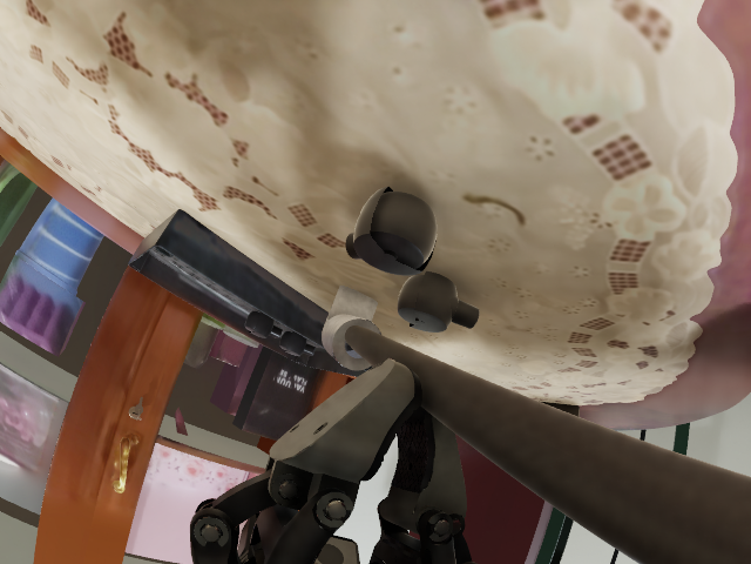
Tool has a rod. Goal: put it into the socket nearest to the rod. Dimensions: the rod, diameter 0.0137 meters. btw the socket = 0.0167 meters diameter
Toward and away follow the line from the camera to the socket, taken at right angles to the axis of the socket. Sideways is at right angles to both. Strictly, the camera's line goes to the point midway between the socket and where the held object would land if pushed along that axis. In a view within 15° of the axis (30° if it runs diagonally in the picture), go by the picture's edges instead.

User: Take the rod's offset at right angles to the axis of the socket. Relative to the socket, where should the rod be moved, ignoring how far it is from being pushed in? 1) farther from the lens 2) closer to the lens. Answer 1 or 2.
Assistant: 1

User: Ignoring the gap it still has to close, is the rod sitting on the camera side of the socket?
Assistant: Yes

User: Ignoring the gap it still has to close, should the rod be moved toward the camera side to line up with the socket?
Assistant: No

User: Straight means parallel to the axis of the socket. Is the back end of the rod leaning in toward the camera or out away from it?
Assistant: toward

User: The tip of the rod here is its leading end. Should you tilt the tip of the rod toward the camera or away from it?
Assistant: toward

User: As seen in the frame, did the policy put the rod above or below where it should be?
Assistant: Above

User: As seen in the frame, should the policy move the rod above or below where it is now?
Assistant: Below

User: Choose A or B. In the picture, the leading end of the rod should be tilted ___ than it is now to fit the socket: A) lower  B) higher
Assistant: A

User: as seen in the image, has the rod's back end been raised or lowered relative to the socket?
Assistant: it's been lowered.
